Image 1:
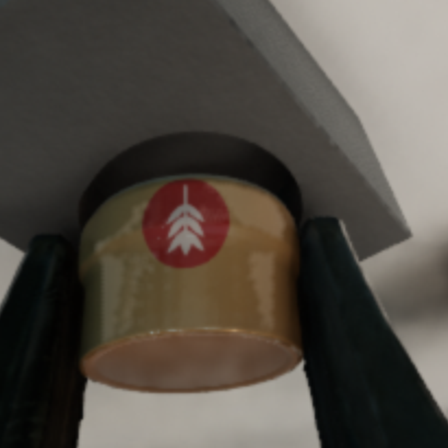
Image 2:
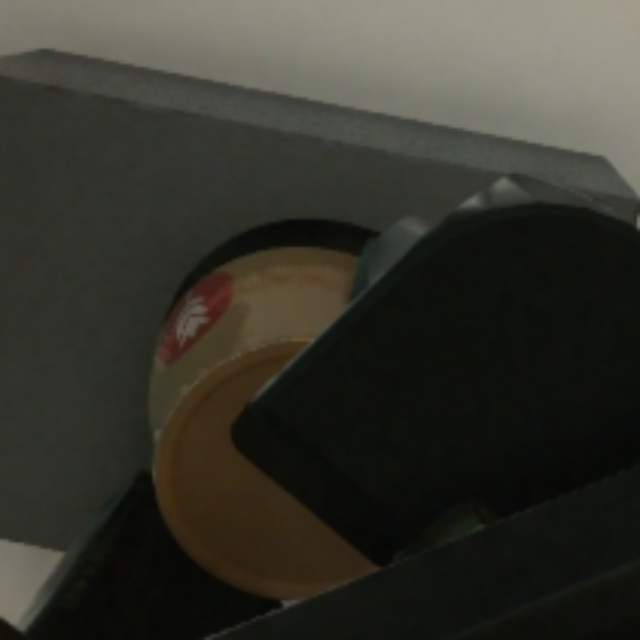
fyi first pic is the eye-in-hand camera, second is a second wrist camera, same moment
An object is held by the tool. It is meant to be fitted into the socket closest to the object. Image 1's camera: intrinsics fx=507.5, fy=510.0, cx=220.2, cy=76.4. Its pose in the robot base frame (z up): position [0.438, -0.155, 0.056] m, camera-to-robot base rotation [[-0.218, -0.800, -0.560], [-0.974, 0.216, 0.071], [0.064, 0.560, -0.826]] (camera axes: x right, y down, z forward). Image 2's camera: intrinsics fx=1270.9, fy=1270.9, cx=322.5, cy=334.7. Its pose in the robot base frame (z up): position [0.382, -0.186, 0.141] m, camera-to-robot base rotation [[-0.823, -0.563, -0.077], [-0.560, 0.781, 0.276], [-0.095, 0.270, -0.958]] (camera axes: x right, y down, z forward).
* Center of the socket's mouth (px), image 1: [192, 218]
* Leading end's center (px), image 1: [190, 229]
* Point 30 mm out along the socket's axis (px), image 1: [196, 398]
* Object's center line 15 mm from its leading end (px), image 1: [191, 321]
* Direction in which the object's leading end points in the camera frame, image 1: [-0.05, -0.72, 0.69]
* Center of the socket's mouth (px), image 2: [317, 381]
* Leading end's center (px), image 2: [302, 383]
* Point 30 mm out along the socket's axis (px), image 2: [287, 473]
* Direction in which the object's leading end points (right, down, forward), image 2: [-0.04, -0.43, 0.90]
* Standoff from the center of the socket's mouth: 4 mm
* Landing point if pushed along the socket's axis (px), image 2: [306, 373]
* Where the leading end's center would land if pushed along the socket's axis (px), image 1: [190, 212]
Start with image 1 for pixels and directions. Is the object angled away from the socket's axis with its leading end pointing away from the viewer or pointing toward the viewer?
Toward
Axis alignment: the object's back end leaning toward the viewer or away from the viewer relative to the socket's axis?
Away
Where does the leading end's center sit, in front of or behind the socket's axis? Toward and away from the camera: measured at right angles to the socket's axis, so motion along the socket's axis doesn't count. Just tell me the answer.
In front
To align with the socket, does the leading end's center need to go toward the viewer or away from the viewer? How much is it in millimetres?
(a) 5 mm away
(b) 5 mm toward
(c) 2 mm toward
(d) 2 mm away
d
